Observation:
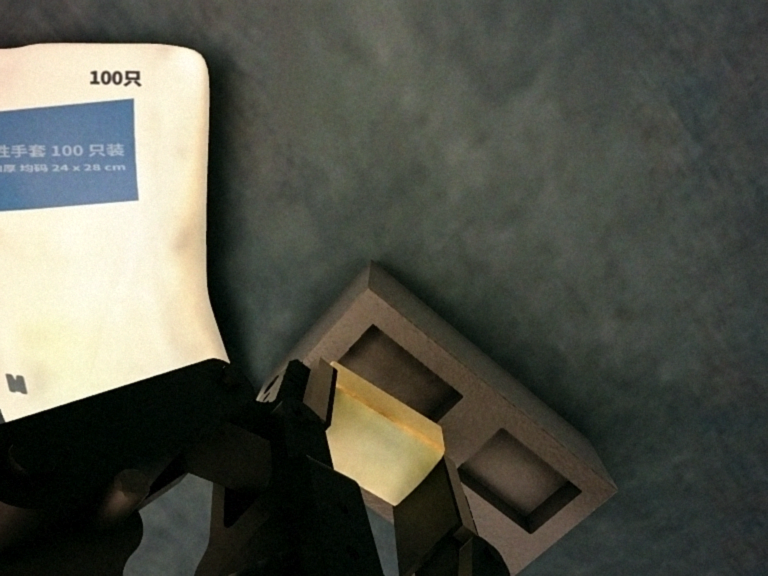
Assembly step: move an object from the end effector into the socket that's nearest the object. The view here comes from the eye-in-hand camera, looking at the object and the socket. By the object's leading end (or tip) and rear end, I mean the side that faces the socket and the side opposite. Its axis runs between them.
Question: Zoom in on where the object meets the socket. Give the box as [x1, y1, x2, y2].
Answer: [150, 240, 480, 570]
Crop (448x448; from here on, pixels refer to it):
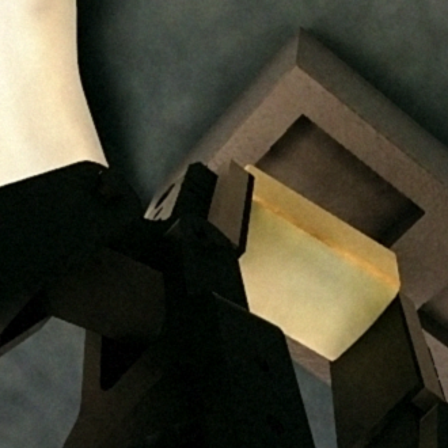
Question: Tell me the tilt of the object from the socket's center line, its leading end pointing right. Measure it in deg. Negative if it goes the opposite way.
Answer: 0
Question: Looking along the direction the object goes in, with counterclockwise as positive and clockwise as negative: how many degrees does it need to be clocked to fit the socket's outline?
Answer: -7°
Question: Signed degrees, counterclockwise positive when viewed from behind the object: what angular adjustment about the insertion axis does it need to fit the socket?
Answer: -7
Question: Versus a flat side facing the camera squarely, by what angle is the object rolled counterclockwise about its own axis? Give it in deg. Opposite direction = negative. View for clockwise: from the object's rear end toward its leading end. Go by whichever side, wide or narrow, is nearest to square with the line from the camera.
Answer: -29
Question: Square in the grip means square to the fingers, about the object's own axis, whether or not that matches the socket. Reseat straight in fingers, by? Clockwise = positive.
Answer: +7°
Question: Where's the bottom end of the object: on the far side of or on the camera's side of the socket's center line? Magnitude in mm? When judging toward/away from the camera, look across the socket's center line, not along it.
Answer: 0.2 mm to the camera's side
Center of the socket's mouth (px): (330,199)
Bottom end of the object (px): (294,244)
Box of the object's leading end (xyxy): [194, 160, 394, 322]
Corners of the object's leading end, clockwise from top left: (249,160), (394,250), (336,322), (194,238)
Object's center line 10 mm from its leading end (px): (292,268)
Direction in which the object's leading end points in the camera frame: [0.02, -0.30, 0.95]
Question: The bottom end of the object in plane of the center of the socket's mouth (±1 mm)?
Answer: No
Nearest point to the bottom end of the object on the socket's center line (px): (331,246)
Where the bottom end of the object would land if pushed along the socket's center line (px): (298,197)
